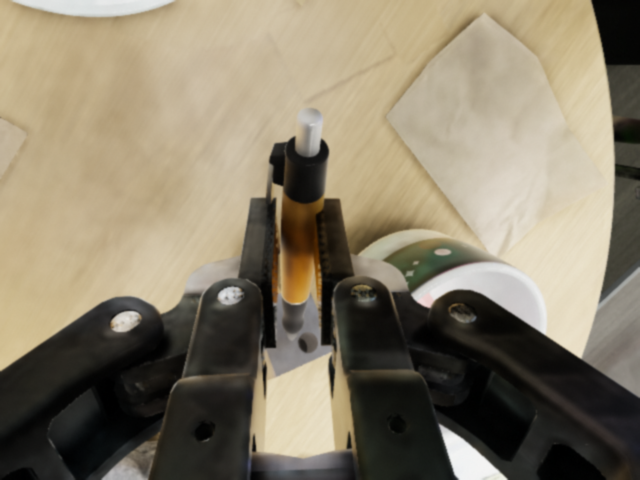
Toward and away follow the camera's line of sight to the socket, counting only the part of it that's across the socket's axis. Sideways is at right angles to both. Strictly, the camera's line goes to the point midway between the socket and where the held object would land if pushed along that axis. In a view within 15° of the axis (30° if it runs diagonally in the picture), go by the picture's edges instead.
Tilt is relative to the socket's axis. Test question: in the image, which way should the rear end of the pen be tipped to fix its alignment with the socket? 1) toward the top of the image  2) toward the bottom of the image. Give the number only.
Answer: 2

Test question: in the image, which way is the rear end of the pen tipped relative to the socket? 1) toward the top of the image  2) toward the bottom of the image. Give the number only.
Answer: 1

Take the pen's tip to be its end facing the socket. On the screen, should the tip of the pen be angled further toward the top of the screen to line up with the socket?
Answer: Yes

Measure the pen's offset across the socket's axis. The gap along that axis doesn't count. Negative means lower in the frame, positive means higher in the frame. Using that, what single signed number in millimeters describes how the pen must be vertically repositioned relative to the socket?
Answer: -5.9 mm

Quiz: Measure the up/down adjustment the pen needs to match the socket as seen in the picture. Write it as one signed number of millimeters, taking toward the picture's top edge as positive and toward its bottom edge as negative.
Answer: -5.9 mm

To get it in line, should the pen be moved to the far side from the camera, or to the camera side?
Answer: To the far side from the camera, 8.0 mm.

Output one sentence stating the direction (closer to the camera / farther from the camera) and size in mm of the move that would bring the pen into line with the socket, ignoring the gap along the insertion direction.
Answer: Move it 8.0 mm farther from the camera.

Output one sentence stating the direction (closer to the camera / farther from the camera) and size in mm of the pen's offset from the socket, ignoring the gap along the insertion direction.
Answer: The pen is 8.0 mm closer to the camera.

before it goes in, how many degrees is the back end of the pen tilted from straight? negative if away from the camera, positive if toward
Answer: +8°

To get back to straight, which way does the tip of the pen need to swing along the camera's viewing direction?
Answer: Toward the camera

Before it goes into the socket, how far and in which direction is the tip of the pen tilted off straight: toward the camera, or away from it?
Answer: 8° away from the camera
